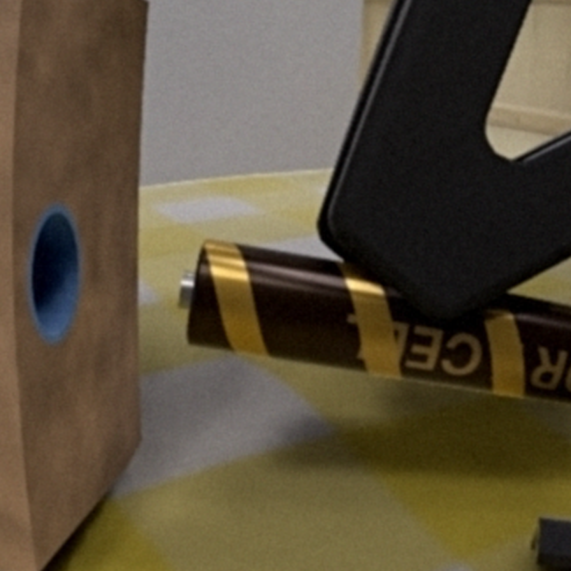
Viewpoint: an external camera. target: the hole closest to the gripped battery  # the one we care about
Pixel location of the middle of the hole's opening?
(56, 273)

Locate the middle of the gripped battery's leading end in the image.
(181, 289)

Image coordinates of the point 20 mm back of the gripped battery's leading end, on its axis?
(385, 323)

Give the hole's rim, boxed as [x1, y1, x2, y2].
[31, 212, 78, 334]

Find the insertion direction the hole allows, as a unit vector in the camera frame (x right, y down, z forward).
[-1.00, -0.05, -0.06]

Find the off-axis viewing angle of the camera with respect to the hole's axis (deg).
67

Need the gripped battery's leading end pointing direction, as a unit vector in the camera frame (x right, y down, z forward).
[-0.95, -0.15, -0.26]

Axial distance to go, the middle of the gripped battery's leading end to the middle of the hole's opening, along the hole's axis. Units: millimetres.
12.6 mm

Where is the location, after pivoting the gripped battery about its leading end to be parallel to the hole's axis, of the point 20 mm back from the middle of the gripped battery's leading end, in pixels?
(392, 298)

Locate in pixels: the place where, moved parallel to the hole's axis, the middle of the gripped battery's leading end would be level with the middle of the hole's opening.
(59, 286)

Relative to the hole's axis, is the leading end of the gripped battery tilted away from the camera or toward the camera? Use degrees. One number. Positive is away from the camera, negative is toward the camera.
-11

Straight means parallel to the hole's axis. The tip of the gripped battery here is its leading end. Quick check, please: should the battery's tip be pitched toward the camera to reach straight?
No

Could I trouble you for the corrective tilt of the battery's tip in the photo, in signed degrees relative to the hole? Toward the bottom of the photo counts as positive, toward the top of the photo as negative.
+7°

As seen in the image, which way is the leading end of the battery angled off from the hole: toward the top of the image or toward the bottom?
top

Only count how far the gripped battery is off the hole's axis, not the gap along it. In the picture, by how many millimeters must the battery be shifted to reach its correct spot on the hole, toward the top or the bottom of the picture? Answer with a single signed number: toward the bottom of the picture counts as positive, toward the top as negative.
-1.2 mm

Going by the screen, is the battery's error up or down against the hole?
The error is down on the screen.

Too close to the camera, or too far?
Too far.

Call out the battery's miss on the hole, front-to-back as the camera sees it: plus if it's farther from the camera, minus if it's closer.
+1.0 mm

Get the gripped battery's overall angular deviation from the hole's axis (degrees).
13
